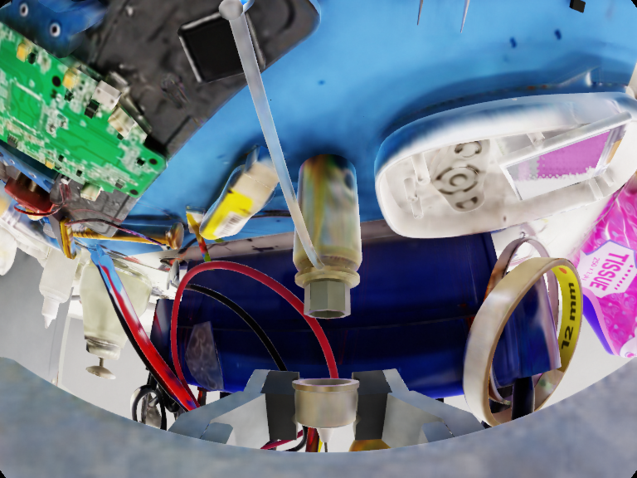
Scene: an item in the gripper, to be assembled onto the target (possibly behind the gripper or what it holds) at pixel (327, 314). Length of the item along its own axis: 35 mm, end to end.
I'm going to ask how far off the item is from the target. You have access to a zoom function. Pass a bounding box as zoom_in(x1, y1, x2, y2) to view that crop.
zoom_in(200, 228, 450, 478)
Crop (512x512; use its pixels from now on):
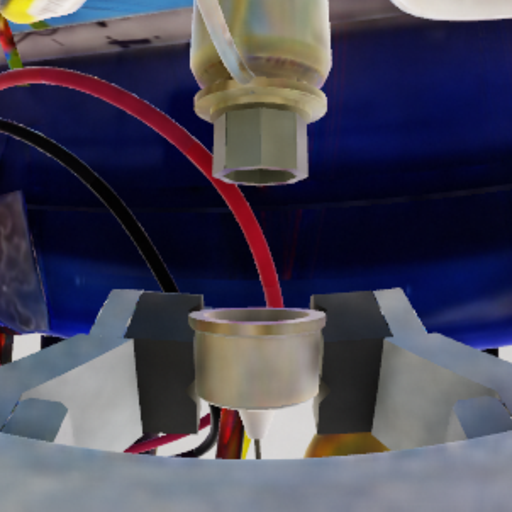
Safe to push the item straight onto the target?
Not yet. Tilt the item's rear end 5° towards the camera, pivoting on its leading end. Move the item 3.8 mm towards the camera. Then slide it straight on.
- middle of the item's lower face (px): (257, 314)
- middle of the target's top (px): (260, 176)
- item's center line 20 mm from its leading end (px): (256, 441)
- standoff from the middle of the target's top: 20.1 mm
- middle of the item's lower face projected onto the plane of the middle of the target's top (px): (258, 181)
